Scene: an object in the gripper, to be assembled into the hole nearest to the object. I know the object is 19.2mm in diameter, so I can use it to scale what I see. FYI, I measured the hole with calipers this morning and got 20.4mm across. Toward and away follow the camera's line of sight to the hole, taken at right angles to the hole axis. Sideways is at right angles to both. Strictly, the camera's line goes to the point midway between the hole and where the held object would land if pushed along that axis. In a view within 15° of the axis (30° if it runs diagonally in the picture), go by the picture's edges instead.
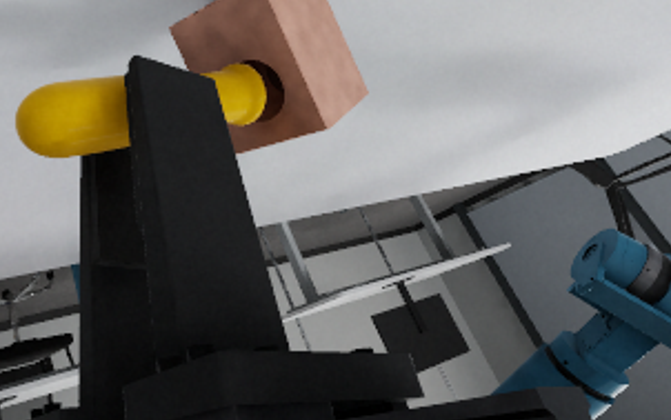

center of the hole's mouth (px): (254, 91)
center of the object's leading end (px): (242, 93)
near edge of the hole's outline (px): (279, 76)
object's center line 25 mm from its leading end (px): (185, 102)
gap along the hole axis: 3.3 mm
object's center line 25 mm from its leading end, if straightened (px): (197, 120)
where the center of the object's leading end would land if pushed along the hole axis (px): (247, 90)
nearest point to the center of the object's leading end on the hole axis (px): (249, 94)
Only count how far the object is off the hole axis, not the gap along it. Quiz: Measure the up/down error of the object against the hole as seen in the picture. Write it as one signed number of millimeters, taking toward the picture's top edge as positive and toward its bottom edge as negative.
+1.2 mm
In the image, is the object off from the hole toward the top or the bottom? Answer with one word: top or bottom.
top
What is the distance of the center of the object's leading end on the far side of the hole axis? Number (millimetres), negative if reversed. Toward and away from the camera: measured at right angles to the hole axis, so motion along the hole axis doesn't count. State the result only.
2.0
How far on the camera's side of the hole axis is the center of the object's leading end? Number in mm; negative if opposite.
-2.0
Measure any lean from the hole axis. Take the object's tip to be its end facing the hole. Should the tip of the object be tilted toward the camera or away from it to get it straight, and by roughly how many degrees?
Away from the camera, 2°
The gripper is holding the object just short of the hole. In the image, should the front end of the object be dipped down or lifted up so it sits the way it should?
up
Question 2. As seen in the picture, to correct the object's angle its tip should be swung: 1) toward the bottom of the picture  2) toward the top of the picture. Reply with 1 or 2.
2
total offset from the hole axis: 2.3 mm
